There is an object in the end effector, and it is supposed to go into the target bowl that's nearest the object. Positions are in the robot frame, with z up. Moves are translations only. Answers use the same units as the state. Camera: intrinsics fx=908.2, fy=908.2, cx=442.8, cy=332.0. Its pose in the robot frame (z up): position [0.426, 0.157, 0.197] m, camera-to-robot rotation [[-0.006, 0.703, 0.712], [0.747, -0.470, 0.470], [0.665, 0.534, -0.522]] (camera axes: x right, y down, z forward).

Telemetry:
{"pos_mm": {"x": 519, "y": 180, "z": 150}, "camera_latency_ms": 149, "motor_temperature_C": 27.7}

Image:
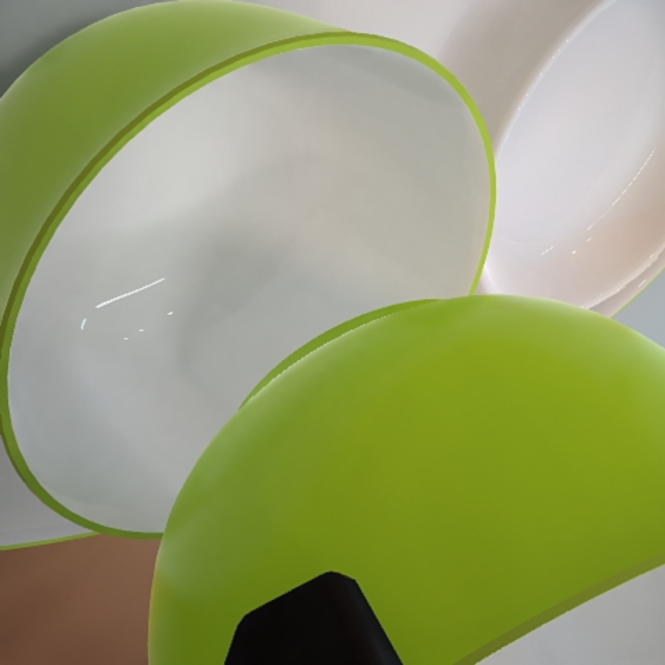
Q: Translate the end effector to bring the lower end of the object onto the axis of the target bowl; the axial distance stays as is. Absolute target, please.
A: {"x": 512, "y": 180, "z": 150}
